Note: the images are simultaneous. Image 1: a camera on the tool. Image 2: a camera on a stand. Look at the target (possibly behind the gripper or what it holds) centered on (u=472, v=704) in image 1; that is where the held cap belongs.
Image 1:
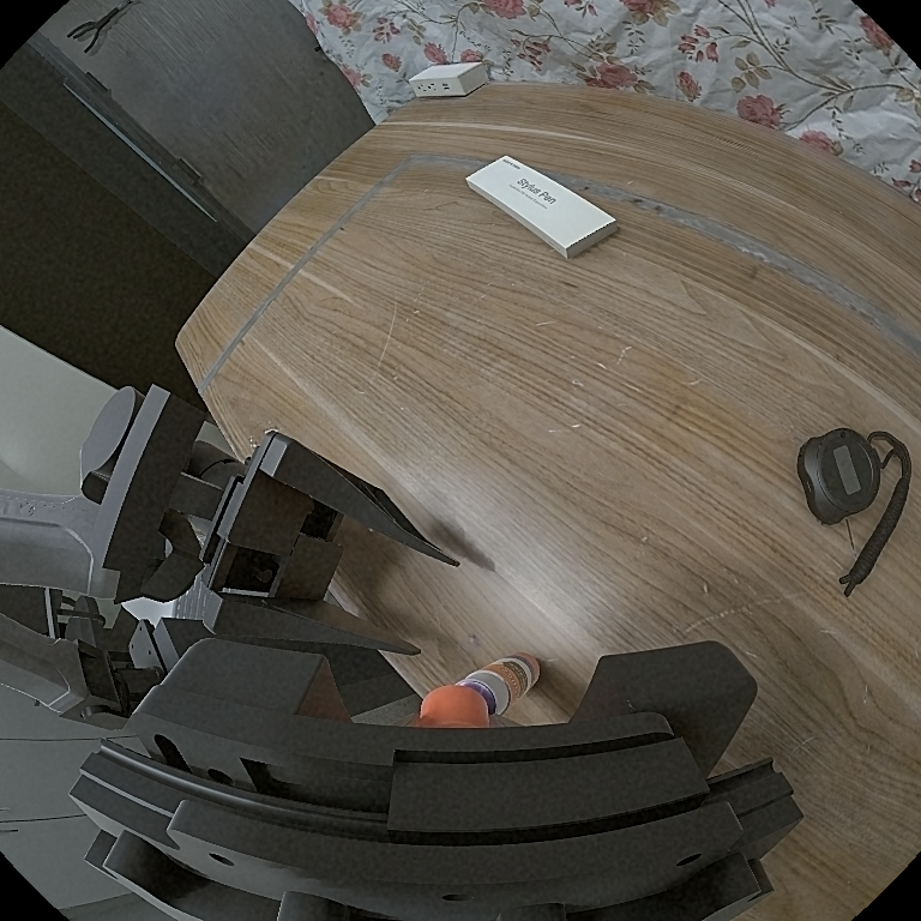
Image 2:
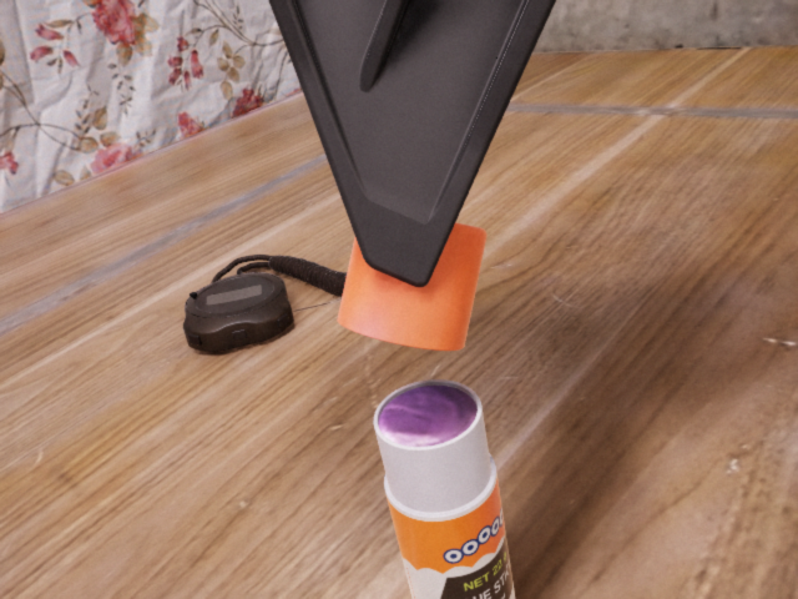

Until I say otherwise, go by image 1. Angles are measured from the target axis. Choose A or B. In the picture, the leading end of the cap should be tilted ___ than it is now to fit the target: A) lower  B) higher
A

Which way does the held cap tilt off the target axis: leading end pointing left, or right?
left

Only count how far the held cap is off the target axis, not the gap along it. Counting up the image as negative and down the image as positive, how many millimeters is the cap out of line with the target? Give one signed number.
-2 mm

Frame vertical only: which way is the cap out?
Toward the top
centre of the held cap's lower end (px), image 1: [454, 710]
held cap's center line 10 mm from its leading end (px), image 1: [454, 725]
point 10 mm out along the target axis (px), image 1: [464, 709]
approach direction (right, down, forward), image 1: [0.36, 0.31, 0.88]
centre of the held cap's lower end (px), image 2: [400, 333]
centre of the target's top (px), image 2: [427, 411]
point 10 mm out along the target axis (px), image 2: [419, 375]
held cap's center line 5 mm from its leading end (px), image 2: [405, 309]
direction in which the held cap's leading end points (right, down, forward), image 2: [-0.20, 0.97, 0.12]
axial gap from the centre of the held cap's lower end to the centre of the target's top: 21 mm
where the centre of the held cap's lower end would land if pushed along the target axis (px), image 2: [417, 413]
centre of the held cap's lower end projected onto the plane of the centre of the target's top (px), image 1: [472, 699]

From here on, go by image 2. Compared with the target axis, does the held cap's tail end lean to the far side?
yes
